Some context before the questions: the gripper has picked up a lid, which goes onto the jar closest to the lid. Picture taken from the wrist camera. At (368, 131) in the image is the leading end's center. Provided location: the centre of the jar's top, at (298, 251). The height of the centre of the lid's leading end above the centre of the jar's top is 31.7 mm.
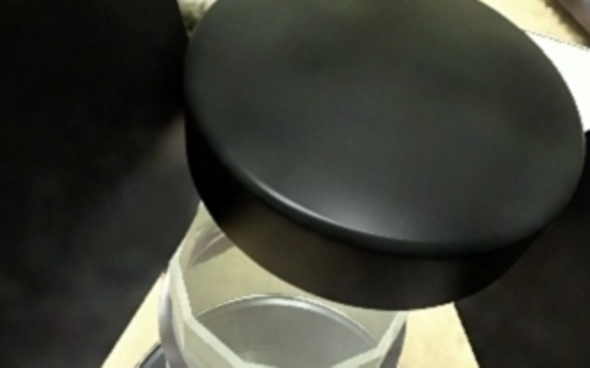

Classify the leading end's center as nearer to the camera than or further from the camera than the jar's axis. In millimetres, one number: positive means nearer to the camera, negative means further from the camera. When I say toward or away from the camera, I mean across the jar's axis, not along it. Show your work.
Leading end at (368, 131), jar at (298, 251)
Gap along the axis ≈ 31.7 mm
Pushed straight on, it lands at (329, 262)
Its miss has a component of 2.1 px nearer to the camera
Scale that way ≈ 4.8 px/mm
Offset = 2.1 / 4.8 = 0.4 mm
=> +0.4

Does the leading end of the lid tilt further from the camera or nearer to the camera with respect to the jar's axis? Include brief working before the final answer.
If it were straight, the lid would be seen about 50° from end-on
It's seen about 43° from end-on
Its rear end leans 50 - 43 = 7° nearer to the camera, so its leading end points further from the camera
=> further

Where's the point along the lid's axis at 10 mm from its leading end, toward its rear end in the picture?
(385, 82)

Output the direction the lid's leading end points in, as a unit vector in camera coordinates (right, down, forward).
[-0.18, 0.71, 0.68]

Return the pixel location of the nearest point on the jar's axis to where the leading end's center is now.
(328, 119)
